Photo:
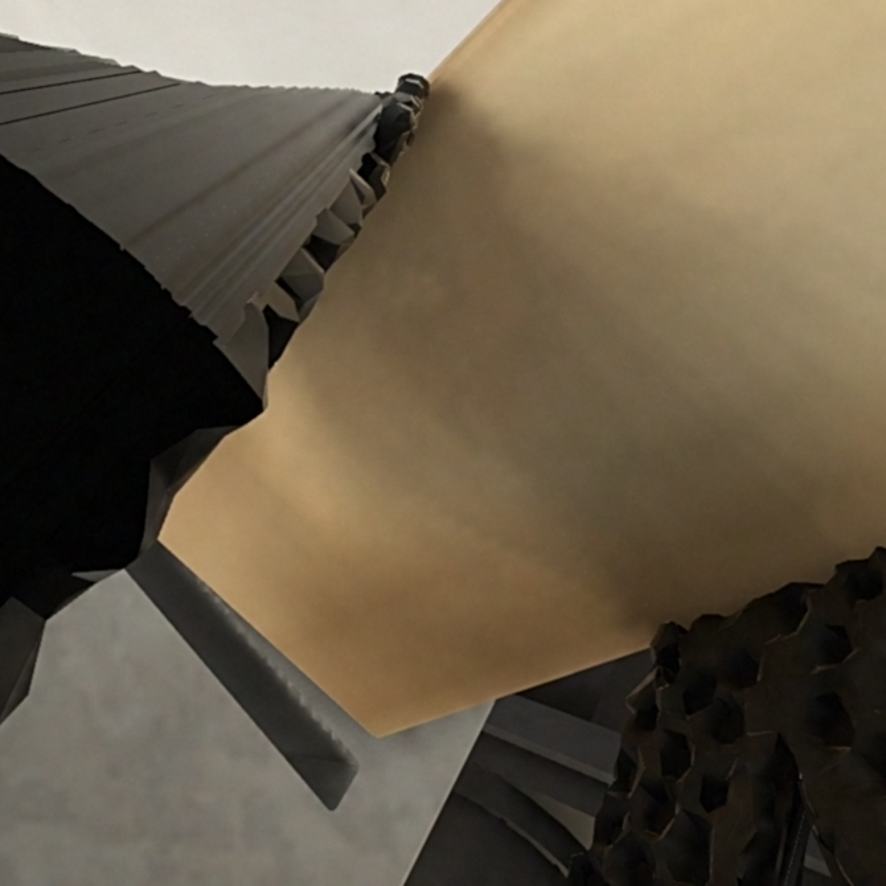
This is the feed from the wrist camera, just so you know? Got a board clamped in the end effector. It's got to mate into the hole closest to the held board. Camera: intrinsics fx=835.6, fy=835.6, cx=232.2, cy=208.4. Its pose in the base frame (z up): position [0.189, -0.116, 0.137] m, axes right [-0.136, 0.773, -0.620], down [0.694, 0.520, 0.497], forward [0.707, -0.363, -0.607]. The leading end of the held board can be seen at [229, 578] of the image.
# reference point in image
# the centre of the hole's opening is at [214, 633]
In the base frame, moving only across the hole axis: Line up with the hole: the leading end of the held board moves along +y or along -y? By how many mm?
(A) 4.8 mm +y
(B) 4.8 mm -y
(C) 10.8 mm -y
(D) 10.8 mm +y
A

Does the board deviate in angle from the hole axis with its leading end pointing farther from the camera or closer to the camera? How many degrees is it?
closer, 10 degrees

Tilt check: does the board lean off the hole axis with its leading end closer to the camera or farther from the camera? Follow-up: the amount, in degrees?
closer, 10 degrees

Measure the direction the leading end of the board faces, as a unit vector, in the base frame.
[0.91, -0.32, 0.26]

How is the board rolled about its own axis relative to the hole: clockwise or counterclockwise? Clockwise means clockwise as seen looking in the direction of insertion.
counterclockwise

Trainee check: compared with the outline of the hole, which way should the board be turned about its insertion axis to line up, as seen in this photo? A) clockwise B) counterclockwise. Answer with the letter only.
A

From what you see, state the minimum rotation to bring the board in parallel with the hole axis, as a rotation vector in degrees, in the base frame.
[6, 14, -3]

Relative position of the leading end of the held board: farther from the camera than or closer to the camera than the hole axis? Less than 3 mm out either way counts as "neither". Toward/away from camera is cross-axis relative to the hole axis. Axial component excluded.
neither

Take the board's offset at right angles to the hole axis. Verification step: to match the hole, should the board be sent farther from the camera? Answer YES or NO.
YES

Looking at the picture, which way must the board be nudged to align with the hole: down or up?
Down

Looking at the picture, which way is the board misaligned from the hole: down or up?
Up

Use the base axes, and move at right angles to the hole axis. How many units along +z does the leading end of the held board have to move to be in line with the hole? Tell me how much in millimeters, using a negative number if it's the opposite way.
2.2

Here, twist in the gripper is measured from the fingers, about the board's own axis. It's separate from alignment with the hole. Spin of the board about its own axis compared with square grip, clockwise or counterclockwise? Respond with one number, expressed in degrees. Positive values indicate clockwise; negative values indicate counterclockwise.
-1

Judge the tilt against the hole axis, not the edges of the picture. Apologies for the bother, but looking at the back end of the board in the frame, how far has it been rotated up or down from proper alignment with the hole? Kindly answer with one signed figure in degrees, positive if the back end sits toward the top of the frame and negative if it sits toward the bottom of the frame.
+11°

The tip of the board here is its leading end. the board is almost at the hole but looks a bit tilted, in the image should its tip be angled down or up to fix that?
its tip should be angled up.

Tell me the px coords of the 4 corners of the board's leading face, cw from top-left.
[90, 423], [389, 695], [376, 742], [62, 456]

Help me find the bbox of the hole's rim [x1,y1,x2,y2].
[65, 463, 361, 815]

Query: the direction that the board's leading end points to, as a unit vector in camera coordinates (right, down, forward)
[-0.53, 0.60, 0.61]

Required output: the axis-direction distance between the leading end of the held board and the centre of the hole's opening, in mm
9.5 mm

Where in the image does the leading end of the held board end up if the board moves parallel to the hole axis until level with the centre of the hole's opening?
[197, 586]

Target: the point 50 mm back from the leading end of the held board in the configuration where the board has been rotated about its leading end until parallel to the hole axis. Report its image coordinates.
[538, 506]
